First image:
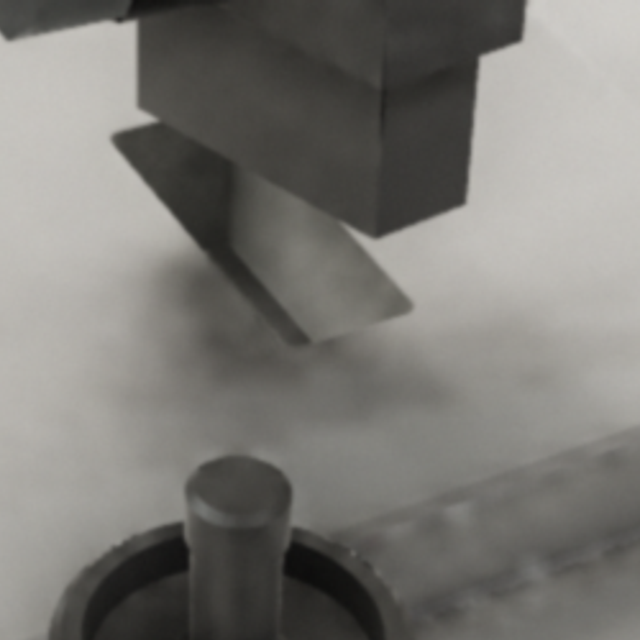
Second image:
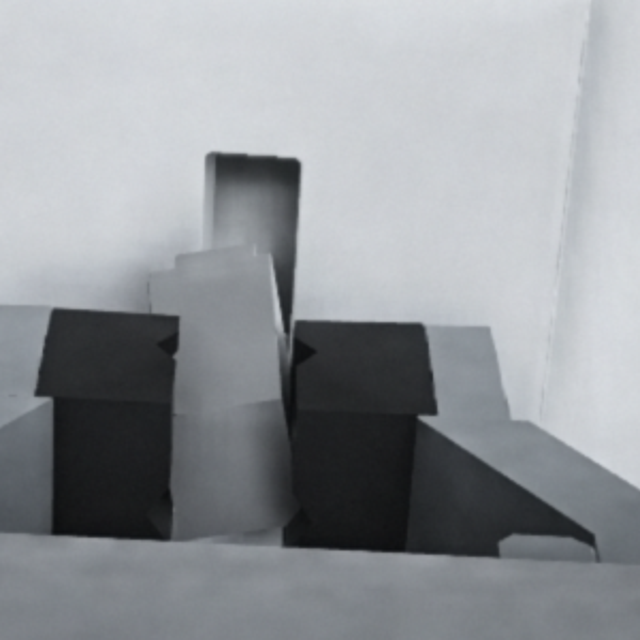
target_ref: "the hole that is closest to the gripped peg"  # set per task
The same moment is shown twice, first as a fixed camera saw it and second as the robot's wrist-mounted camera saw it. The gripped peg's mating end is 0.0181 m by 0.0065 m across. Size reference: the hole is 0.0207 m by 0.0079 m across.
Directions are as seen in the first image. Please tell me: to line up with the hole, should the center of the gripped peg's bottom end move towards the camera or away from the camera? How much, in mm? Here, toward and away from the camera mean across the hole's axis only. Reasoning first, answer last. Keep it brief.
The first image: leading end at [298, 154], hole at [258, 219]
The second image: leading end at [233, 354], hole at [247, 270]
Let g be the gap along the axis, d the offset away from the first image's camera, and s the offset to the right in the first image
s ≈ 1.9 mm
In the first image it looks 3.3 mm out along the axis: 0.81 g + 0.58 d = 3.3
In the second image it looks 6.9 mm out along the axis: 0.42 g - 0.84 d + 0.35 s = 6.9
Solving: g = 6.9 mm, d = -4.0 mm
Final answer: away, 4.0 mm
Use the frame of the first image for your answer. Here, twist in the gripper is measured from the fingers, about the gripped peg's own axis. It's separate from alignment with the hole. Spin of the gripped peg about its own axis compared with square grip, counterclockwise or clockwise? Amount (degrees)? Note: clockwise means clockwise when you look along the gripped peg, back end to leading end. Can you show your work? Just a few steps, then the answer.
Across its leading end, its midline runs from [250, 171] to [344, 138]
Square in the fingers, that would run from [243, 165] to [352, 143]
So it's rolled about 12° counterclockwise
Final answer: counterclockwise, 12 degrees
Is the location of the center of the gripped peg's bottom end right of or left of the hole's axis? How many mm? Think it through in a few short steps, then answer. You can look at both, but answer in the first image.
Leading end at [298, 154], hole at [258, 219]
Gap along the axis ≈ 6.9 mm
Pushed straight in, it lands at [292, 266]
Its miss has a component of 36.2 px right
Scale that way ≈ 18.64 px/mm
Offset = 36.2 / 18.64 = 1.9 mm
Final answer: right, 1.9 mm
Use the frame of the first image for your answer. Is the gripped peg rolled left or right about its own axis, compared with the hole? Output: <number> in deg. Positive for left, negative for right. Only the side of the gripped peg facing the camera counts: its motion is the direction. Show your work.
Across its leading end, its midline runs from [250, 171] to [344, 138]
Matched to the hole, that would run from [242, 165] to [352, 143]
So it's rolled about 13° right
Final answer: -13
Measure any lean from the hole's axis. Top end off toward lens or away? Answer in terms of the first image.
away
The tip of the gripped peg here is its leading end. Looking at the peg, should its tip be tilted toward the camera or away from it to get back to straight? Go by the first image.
away
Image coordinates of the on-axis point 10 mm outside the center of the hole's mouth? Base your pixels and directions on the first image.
[264, 54]
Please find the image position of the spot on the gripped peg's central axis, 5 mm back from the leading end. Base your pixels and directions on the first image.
[302, 59]
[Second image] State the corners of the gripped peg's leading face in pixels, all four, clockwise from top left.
[175, 255], [254, 242], [290, 450], [213, 462]
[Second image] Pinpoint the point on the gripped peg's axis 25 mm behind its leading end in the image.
[230, 467]
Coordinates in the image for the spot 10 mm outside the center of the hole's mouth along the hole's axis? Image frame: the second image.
[236, 322]
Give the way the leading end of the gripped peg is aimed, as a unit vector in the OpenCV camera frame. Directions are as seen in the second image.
[0.06, -0.30, 0.95]
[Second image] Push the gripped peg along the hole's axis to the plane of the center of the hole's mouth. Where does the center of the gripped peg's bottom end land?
[240, 317]
